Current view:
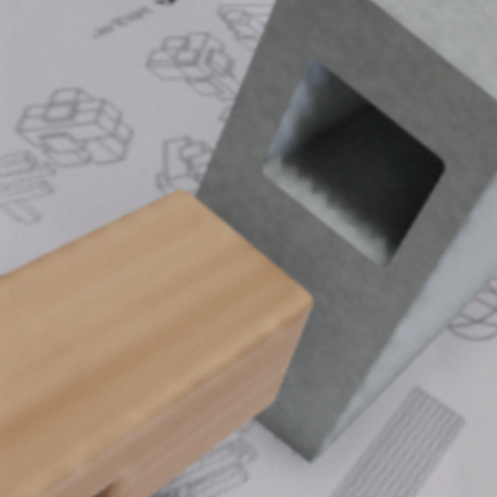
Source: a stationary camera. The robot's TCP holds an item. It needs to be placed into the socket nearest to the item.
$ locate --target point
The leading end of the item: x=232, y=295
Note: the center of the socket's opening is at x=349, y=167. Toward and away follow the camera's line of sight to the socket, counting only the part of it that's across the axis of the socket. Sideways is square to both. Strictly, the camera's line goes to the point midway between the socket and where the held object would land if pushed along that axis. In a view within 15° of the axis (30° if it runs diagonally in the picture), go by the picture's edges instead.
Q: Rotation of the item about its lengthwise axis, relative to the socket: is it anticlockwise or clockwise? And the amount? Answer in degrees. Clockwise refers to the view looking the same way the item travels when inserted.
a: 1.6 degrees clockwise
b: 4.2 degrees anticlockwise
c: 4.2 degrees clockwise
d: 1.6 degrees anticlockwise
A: b

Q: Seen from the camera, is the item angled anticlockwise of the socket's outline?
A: Yes

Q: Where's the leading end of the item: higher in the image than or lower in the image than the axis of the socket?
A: Lower

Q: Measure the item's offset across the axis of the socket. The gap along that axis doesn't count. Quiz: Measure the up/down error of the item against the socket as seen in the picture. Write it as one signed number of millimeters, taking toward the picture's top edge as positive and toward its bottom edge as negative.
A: -4.2 mm

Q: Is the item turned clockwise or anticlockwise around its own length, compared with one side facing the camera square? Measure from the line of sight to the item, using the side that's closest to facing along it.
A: Anticlockwise

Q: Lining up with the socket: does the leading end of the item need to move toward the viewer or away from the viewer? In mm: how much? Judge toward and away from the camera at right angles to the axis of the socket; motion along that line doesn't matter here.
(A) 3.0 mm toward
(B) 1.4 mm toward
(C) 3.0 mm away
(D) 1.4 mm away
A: A

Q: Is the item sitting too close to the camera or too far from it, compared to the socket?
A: Too far

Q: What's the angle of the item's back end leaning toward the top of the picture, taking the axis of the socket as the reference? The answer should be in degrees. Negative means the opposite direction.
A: +3.7

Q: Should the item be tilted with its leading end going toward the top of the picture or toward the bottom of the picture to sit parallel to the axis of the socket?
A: Up

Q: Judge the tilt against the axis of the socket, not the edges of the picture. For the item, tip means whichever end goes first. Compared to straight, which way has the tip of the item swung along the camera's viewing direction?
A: Toward the camera

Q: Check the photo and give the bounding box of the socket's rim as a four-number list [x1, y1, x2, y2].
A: [259, 55, 448, 270]

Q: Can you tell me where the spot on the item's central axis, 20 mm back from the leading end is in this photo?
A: x=52, y=408

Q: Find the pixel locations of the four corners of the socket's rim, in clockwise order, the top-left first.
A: x=311, y=55, x=448, y=164, x=384, y=270, x=259, y=170

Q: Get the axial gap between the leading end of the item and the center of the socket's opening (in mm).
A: 20.9 mm

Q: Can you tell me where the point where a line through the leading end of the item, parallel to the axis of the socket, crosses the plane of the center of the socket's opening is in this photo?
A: x=356, y=205
